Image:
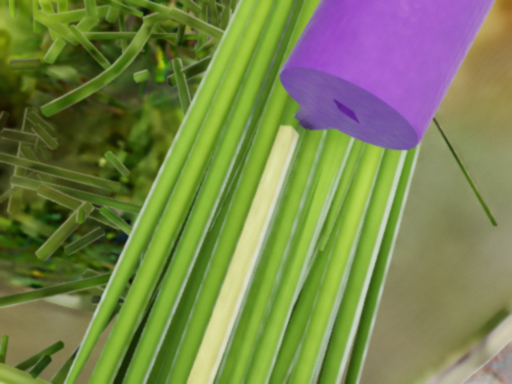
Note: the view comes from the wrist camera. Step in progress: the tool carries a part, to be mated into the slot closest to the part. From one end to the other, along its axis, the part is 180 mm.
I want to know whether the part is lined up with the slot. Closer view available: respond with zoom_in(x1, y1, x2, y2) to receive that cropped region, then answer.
zoom_in(110, 10, 400, 300)
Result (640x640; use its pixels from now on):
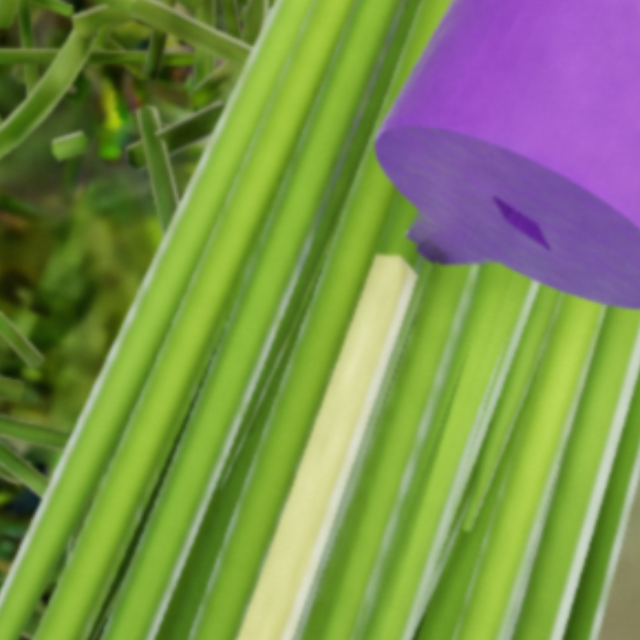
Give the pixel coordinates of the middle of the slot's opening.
(522, 223)
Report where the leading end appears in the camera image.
(400, 256)
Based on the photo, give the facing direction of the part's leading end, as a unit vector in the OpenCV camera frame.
[0.36, -0.92, 0.13]
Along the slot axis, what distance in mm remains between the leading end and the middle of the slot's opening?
5 mm
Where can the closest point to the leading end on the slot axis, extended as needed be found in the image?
(489, 283)
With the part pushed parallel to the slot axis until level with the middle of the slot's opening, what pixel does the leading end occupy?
(432, 199)
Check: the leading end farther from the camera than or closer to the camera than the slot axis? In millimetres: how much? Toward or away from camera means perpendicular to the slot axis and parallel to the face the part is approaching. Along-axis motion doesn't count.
Farther, 5 mm
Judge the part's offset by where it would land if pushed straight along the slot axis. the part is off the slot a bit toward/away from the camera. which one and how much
away, 5 mm
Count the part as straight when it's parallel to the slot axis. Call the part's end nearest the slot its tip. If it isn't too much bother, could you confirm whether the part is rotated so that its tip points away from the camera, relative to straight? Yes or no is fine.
Yes
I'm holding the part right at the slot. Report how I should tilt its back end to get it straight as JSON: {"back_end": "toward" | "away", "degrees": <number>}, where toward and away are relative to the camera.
{"back_end": "away", "degrees": 2}
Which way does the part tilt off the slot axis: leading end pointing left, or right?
Left
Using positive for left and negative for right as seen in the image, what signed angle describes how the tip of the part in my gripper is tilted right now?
8°
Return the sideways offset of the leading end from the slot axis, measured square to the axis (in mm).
9 mm
